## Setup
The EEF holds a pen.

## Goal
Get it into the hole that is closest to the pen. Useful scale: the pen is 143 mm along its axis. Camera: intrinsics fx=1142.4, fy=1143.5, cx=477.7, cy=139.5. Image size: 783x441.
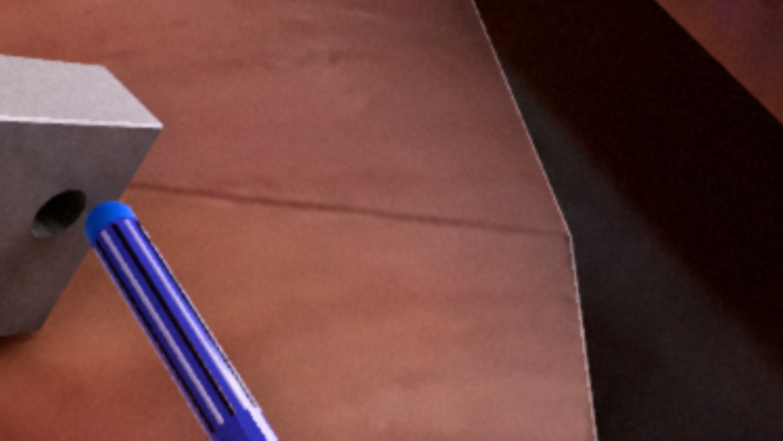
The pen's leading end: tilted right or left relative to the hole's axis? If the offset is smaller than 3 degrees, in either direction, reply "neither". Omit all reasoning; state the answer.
right
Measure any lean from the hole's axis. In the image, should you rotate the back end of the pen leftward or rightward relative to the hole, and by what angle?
Rightward, 8.6°
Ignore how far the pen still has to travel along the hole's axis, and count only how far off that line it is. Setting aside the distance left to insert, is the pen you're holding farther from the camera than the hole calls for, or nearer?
Farther
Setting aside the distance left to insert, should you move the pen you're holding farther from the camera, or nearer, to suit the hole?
Nearer
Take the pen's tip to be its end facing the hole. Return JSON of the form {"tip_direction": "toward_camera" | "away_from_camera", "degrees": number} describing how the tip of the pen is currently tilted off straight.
{"tip_direction": "away_from_camera", "degrees": 5.2}
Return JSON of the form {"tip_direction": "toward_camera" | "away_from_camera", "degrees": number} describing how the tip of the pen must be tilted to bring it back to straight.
{"tip_direction": "toward_camera", "degrees": 5.2}
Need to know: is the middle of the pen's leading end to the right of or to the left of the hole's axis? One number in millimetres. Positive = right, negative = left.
+4.0
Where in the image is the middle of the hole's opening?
(59, 213)
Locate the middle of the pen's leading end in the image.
(103, 214)
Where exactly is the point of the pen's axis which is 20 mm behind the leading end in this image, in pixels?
(171, 322)
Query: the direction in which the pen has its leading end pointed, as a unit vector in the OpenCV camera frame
[-0.59, -0.65, 0.48]
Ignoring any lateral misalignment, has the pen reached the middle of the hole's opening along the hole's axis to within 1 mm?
no
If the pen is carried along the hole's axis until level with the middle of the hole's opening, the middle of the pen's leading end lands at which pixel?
(88, 198)
